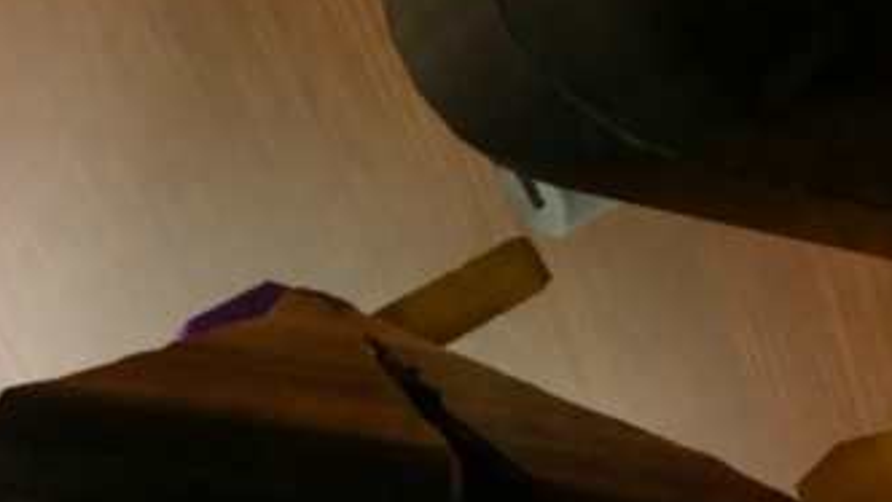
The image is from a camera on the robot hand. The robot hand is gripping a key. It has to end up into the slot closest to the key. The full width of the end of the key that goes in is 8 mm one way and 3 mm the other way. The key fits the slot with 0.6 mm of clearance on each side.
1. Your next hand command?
Tilt the key's back end 12 degrees farther from the camera, pivoting on its leading end. Shift the key 10.1 mm up in the image and 7.6 mm closer to the camera. Then guide it straight in.

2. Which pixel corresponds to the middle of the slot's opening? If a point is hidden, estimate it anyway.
[523, 176]

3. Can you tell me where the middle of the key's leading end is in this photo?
[539, 257]

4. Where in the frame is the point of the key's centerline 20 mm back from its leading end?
[417, 325]

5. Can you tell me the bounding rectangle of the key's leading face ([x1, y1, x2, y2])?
[523, 232, 556, 282]

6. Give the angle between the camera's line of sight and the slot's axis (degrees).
69 degrees

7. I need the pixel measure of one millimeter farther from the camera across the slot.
2.9

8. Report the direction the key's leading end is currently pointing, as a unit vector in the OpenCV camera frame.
[0.80, -0.41, 0.44]

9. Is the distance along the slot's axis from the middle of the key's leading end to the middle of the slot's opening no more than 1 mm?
yes

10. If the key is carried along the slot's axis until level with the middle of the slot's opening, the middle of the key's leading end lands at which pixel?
[542, 256]
